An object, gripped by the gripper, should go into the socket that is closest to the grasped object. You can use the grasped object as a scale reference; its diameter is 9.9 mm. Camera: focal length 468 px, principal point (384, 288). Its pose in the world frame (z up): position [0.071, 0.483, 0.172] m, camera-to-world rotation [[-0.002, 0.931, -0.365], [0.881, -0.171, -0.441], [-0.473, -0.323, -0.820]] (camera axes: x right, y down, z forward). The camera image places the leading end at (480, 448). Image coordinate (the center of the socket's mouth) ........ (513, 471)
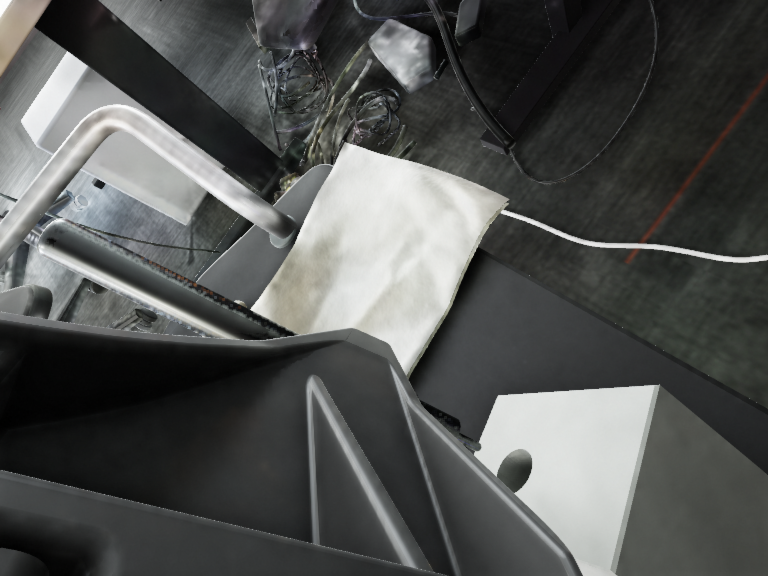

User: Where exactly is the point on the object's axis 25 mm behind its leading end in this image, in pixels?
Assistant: (396, 406)
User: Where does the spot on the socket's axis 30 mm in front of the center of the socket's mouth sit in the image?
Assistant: (426, 409)
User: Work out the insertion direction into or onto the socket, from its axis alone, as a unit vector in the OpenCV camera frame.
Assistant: [0.78, 0.59, 0.21]
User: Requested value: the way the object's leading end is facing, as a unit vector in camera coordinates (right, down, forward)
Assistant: [0.85, 0.48, 0.24]
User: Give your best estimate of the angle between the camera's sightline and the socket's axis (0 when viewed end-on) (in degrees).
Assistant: 53
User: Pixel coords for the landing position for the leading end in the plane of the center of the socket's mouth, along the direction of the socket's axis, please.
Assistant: (516, 473)
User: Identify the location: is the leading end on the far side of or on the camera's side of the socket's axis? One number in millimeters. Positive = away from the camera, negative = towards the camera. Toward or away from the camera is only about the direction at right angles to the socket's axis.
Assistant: -2
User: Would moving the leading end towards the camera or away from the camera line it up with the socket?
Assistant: Away
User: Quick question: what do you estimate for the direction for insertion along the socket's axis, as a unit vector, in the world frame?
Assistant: [0.47, 0.49, -0.73]
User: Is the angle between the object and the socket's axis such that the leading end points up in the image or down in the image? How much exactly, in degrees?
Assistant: 8° up
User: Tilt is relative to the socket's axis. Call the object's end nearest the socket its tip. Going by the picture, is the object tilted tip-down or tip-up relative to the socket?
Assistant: tip-up
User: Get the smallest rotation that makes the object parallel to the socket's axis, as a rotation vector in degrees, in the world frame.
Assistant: [-2, -5, -5]
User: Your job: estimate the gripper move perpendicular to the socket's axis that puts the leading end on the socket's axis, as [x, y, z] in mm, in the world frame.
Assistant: [-0.7, -0.9, -1.1]
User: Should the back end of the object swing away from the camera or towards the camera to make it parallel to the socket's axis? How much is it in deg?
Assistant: 0°
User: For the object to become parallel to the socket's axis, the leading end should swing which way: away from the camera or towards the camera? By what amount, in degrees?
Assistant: 0°
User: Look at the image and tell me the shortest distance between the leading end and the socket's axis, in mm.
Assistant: 2
